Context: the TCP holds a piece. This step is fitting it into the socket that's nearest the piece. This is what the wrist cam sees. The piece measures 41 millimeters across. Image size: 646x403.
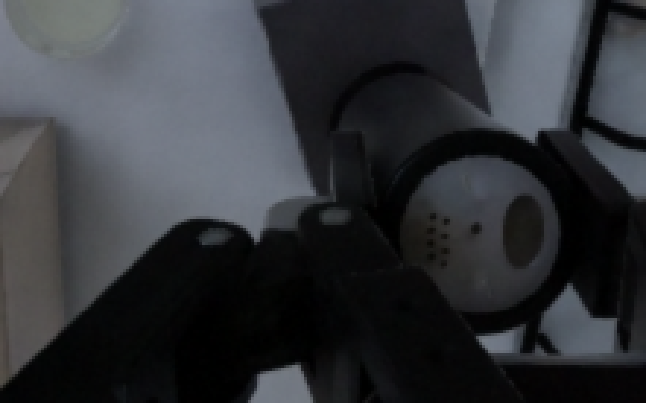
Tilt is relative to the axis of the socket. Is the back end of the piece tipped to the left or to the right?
left
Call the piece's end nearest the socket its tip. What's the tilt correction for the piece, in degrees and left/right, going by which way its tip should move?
7.3° left
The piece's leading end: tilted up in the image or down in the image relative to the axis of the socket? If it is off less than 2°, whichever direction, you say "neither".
Down
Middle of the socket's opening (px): (397, 129)
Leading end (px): (404, 140)
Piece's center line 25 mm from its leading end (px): (417, 158)
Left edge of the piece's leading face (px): (336, 141)
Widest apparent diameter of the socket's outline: 139 px
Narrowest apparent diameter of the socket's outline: 128 px
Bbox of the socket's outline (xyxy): [328, 62, 464, 194]
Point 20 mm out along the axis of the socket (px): (414, 152)
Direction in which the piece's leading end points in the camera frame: [0.01, -0.07, 1.00]
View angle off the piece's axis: 13.4°
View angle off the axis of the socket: 23.9°
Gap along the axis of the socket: 14.2 mm
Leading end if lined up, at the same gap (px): (409, 145)
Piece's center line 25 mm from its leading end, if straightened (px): (429, 172)
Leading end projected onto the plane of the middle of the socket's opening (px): (393, 125)
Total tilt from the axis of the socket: 11.5°
